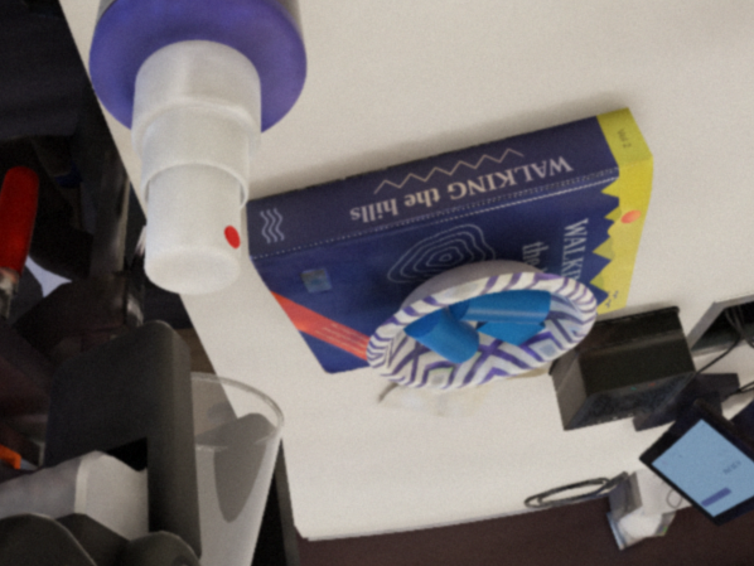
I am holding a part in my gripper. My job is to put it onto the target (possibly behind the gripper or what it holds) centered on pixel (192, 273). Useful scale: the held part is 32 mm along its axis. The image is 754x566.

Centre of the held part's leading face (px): (203, 413)
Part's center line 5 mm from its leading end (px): (199, 440)
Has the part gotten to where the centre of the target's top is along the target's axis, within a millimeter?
No
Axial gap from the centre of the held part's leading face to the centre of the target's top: 27 mm
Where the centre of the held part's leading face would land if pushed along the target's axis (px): (203, 268)
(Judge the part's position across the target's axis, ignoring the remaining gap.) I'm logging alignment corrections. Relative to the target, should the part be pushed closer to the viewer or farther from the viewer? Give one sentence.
It should be pushed farther from the viewer.
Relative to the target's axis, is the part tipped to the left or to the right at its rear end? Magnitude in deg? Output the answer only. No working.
8° left
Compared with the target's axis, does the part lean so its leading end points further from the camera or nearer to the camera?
Further
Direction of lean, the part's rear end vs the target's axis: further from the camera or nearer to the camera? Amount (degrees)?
8° nearer
